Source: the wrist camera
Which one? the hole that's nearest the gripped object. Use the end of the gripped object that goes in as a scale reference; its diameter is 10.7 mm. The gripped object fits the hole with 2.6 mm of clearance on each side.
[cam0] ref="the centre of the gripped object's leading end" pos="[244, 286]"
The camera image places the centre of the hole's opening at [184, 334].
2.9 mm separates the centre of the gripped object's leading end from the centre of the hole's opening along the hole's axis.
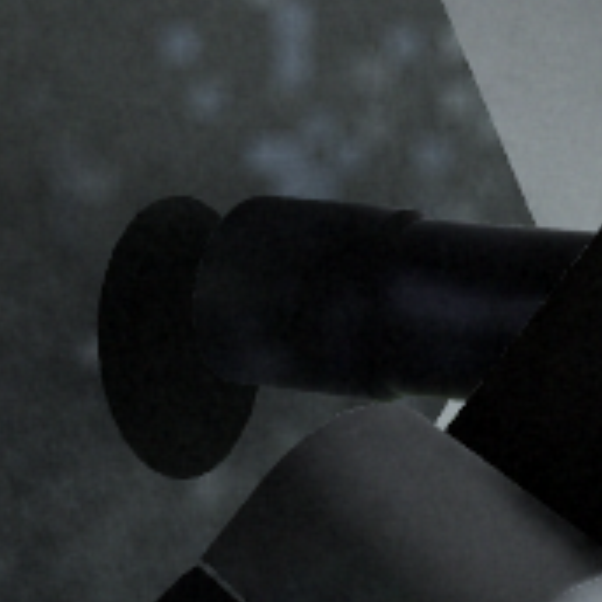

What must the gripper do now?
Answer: Swing the gripped object's rear end 13° up in the image, pivoting on its leading end. Shift the gripped object 2.0 mm down in the image and 2.3 mm toward the camera. Then push it straight in.
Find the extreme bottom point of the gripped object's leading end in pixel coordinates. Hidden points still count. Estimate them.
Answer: [236, 380]
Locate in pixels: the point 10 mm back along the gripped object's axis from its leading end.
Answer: [386, 301]
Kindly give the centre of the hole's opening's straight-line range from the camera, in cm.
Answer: 14.6 cm
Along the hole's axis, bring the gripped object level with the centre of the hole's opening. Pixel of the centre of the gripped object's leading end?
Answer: [204, 294]
